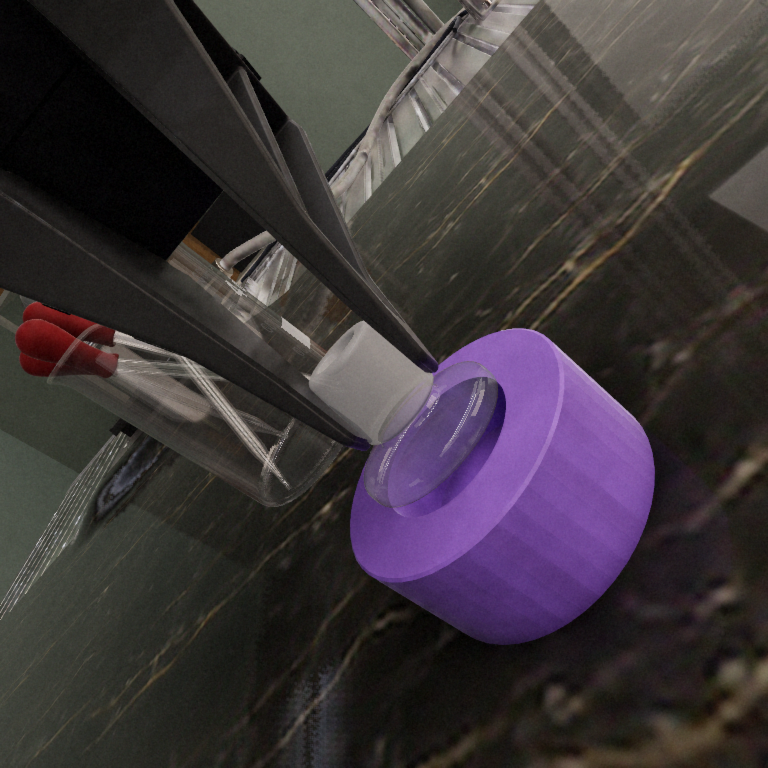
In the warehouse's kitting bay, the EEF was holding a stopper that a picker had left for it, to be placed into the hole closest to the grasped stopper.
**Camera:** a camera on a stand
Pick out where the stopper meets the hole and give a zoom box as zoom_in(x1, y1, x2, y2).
zoom_in(280, 290, 630, 640)
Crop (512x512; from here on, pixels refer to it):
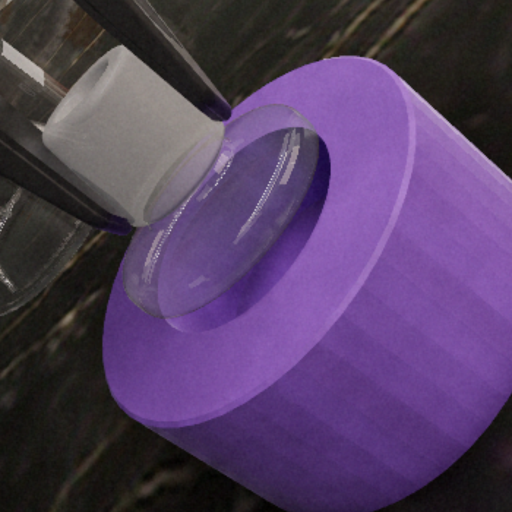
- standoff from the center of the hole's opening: 5.2 mm

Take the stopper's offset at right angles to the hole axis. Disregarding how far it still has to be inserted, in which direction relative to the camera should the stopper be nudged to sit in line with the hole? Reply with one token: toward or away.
away

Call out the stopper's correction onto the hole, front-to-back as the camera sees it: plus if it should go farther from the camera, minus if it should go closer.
+6.5 mm
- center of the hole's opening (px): (238, 225)

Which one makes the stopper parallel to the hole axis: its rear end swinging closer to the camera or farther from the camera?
closer

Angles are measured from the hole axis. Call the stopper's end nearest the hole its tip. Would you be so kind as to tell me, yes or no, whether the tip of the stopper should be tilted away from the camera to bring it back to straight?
Yes
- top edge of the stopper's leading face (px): (310, 125)
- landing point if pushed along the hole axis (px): (254, 237)
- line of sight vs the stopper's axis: 68°
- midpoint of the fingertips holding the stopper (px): (171, 163)
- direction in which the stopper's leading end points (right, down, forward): [0.73, 0.63, 0.25]

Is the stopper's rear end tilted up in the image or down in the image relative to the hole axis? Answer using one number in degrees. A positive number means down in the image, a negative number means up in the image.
-4

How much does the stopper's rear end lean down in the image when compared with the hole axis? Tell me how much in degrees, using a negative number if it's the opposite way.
-4
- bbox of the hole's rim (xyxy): [157, 126, 329, 332]
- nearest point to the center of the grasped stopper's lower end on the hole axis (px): (215, 208)
